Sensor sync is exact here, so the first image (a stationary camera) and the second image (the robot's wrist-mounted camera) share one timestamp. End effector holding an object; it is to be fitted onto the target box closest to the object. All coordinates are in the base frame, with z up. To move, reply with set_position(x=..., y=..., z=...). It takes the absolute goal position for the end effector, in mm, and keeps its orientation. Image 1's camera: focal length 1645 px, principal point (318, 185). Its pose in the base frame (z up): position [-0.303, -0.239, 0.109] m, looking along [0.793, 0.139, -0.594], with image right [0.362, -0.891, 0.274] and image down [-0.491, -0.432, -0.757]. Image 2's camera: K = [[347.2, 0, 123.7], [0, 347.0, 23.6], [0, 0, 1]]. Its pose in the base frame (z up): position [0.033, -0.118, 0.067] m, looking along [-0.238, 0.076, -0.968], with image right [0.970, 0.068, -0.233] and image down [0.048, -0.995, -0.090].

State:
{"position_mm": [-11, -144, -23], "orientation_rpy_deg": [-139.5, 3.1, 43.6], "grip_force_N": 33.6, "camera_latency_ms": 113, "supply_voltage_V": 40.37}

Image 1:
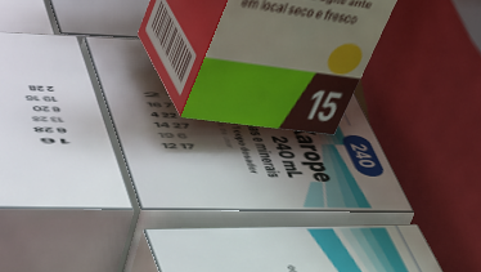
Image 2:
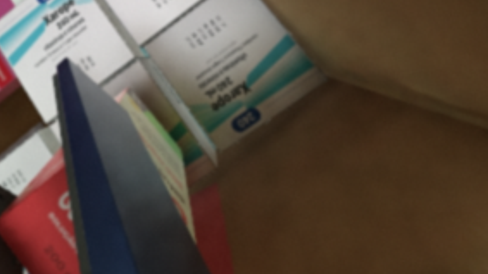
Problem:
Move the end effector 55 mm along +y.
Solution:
set_position(x=-11, y=-89, z=-23)
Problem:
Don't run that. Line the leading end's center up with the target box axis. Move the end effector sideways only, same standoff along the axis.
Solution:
set_position(x=-13, y=-149, z=-23)
